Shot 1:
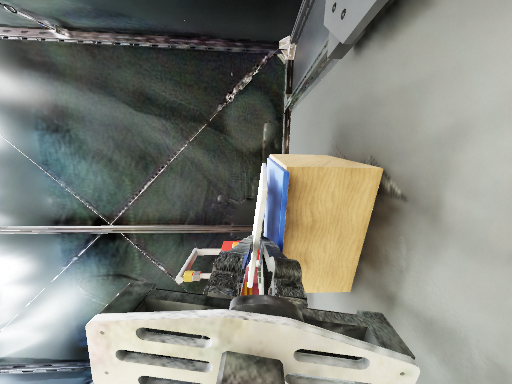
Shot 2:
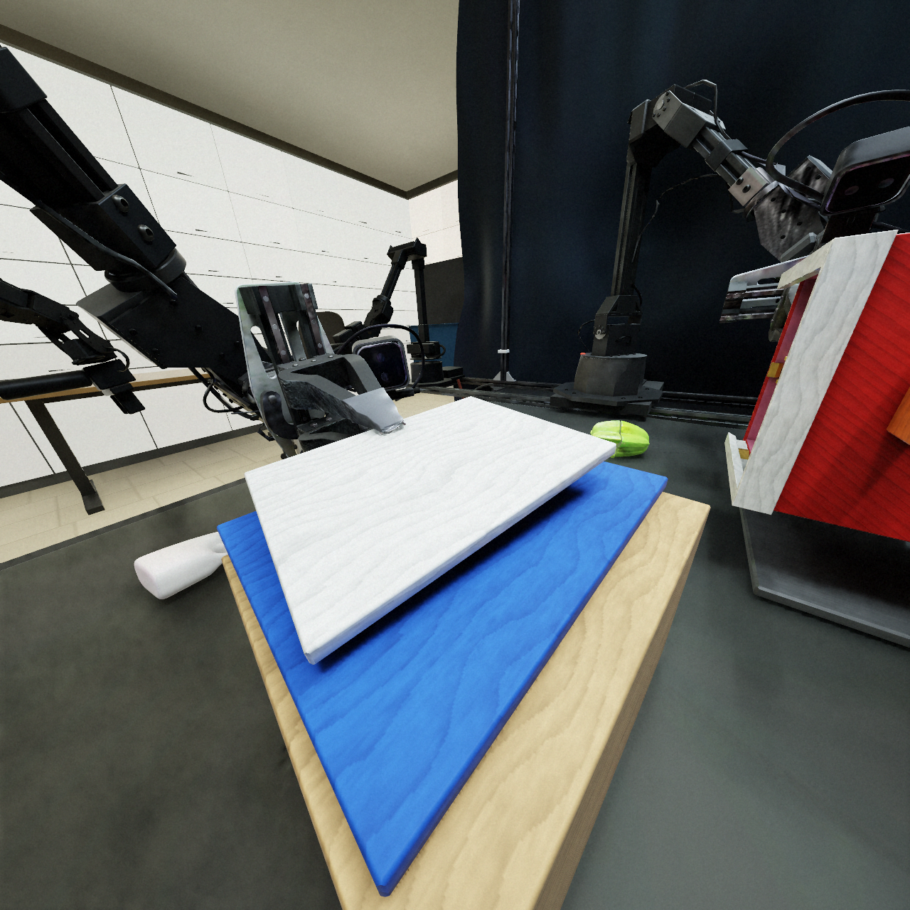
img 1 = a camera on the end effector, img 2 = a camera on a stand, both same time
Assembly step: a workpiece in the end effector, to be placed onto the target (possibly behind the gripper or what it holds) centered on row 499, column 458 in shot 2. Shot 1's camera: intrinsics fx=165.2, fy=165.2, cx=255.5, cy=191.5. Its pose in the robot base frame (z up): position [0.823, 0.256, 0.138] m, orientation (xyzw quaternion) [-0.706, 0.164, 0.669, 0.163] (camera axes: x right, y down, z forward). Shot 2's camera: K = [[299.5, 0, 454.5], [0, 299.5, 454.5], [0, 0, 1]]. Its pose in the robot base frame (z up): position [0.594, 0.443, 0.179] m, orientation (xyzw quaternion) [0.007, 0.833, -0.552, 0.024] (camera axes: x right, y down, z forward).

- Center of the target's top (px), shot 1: (269, 221)
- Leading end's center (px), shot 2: (432, 469)
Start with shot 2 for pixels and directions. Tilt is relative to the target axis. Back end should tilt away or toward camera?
away
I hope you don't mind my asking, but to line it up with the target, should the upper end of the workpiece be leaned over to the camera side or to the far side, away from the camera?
Far side
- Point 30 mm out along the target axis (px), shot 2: (455, 437)
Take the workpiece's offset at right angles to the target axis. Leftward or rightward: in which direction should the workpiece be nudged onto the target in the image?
Rightward
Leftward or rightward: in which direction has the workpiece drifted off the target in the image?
Leftward
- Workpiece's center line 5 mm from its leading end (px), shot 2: (431, 459)
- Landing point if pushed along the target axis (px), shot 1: (270, 220)
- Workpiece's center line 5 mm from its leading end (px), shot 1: (256, 220)
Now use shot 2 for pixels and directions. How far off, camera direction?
3.3 mm too far from the camera.
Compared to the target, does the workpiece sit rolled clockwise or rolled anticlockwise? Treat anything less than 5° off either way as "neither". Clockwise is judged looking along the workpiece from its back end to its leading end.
Clockwise
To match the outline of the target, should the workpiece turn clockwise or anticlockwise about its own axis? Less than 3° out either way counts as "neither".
Anticlockwise
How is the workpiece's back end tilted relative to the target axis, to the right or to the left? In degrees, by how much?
1.5° left
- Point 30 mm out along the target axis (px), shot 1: (248, 221)
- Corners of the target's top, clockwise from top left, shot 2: (213, 525), (473, 428), (670, 476), (378, 899)
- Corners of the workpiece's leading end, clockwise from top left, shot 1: (266, 163), (268, 189), (252, 288), (255, 236)
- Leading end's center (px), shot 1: (259, 220)
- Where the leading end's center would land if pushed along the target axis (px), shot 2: (434, 497)
